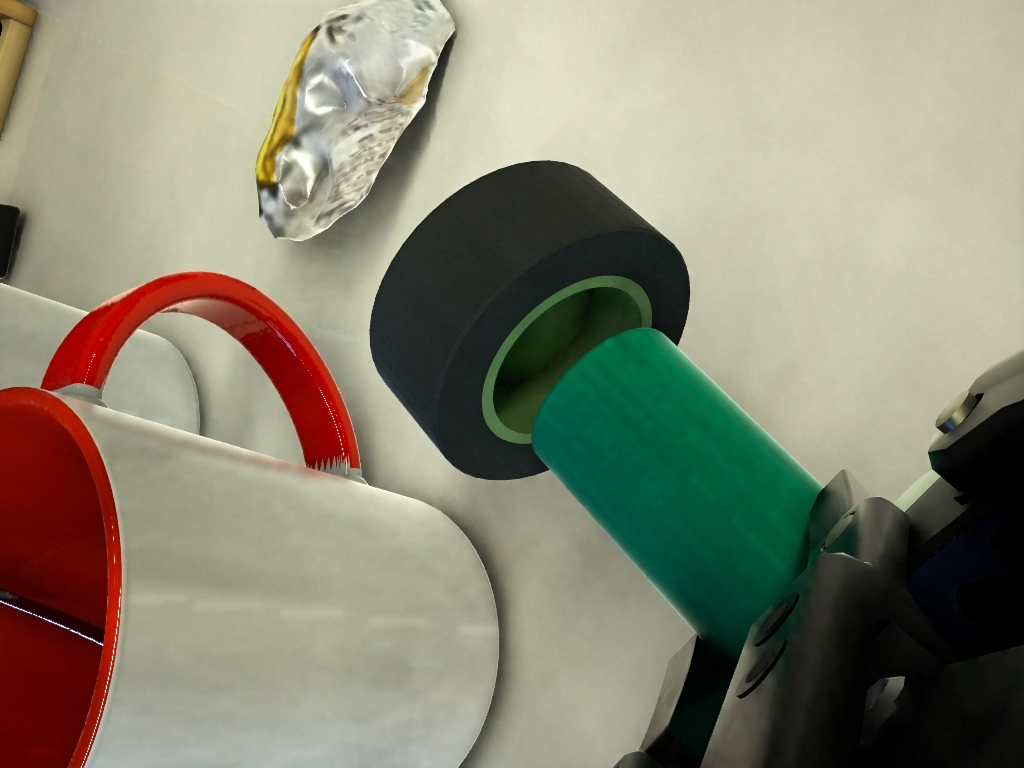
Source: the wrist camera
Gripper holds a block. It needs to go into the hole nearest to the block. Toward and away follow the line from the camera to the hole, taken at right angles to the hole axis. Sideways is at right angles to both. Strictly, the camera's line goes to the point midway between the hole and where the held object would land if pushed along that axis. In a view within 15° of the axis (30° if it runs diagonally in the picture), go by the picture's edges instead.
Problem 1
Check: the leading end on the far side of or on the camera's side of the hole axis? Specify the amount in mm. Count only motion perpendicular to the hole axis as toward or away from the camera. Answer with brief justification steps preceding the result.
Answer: Leading end at [598, 393], hole at [569, 362]
Gap along the axis ≈ 4.0 mm
Pushed straight in, it lands at [584, 378]
Its miss has a component of 21.4 px away from the camera
Scale that way ≈ 3.49 px/mm
Offset = 21.4 / 3.49 = 6.1 mm
Answer: far side, 6.1 mm
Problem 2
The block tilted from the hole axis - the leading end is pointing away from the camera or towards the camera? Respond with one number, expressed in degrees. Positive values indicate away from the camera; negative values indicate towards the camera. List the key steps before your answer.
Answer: If it were straight, the block would be seen about 57° from end-on
It's seen about 64° from end-on
Its tail end leans 64 - 57 = 7° away from the camera, so its leading end points towards the camera
Answer: -7
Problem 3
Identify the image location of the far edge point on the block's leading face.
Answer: [623, 418]
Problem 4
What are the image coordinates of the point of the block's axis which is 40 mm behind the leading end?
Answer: [769, 571]
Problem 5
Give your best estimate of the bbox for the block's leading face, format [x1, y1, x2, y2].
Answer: [528, 324, 665, 457]
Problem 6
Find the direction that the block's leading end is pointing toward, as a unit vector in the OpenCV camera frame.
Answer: [-0.59, -0.65, 0.49]
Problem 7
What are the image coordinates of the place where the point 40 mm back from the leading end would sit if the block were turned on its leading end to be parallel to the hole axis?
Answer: [763, 561]
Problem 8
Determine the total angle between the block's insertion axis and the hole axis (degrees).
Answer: 7°
